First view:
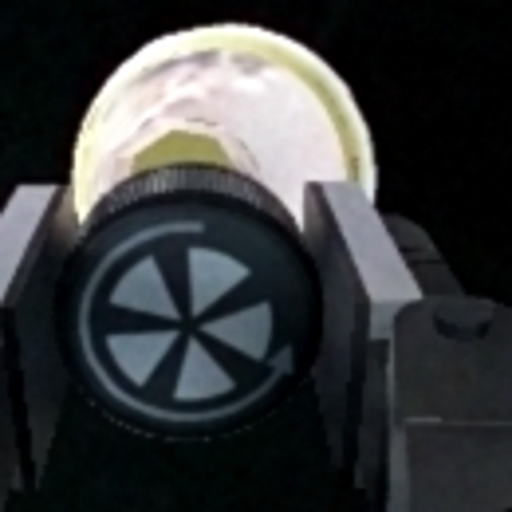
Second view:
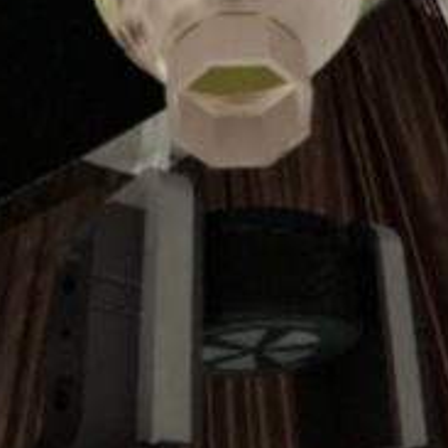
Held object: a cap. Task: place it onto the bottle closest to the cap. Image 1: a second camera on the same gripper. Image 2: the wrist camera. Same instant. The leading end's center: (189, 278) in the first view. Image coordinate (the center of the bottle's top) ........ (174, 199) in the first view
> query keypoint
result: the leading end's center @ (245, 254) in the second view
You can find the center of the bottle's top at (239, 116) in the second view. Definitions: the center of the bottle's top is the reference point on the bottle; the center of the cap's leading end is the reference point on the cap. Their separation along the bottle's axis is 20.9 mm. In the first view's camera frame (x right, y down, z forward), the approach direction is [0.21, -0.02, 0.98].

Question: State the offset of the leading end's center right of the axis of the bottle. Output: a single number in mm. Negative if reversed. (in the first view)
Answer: 5.7
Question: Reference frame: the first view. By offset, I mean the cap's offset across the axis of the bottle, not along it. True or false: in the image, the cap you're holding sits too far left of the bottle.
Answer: False
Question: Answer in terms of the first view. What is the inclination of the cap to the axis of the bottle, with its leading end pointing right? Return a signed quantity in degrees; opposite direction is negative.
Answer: -9
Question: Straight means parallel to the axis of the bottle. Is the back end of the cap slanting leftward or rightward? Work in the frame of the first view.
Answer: It slants rightward.
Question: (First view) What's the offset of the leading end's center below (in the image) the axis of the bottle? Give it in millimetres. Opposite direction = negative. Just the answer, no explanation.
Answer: 8.6
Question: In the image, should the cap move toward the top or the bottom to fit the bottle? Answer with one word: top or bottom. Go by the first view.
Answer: top
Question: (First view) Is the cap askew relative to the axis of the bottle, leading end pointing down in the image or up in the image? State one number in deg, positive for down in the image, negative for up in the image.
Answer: -9
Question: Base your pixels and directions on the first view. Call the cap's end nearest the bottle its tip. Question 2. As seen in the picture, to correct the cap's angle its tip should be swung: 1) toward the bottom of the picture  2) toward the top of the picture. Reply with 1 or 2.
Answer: 1
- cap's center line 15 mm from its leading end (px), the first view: (188, 323)
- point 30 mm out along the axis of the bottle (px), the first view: (130, 220)
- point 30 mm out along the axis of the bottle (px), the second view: (248, 259)
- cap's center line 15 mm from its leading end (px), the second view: (255, 343)
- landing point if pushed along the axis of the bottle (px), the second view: (239, 160)
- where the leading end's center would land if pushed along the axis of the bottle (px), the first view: (211, 255)
